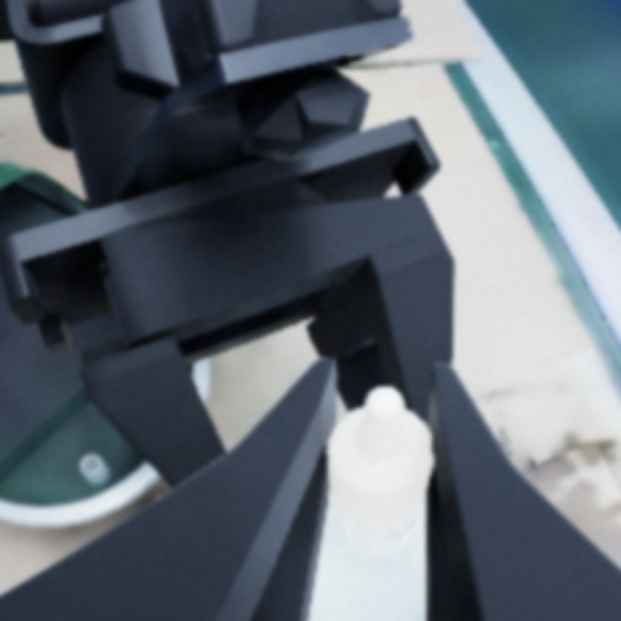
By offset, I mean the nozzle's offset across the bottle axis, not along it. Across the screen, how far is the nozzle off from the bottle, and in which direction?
2.5 mm to the left
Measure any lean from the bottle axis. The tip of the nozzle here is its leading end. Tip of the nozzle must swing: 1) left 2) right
1
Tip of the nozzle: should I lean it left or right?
Left.
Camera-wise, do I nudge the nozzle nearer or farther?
nearer
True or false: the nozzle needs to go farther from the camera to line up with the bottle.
False
